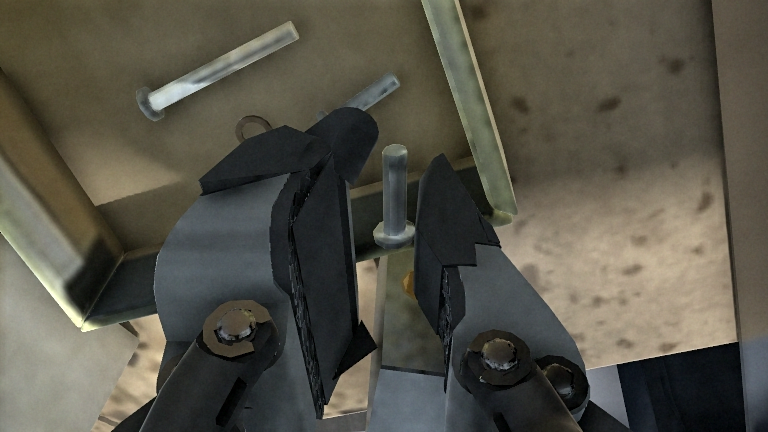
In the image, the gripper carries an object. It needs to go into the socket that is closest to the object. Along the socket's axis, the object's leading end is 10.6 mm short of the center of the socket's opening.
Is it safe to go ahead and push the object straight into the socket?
No. Swing the object's tail end 8 degrees right and 7 degrees to the far side, pivoting on its leading end. Move the object 10.0 mm right. Then guide it straight in.
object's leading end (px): (394, 236)
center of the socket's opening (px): (429, 284)
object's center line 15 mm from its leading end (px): (394, 181)
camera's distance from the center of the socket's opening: 14.0 cm
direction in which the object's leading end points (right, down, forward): [0.01, 0.78, 0.63]
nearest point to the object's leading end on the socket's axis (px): (438, 248)
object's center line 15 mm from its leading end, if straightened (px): (405, 178)
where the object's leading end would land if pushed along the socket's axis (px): (387, 272)
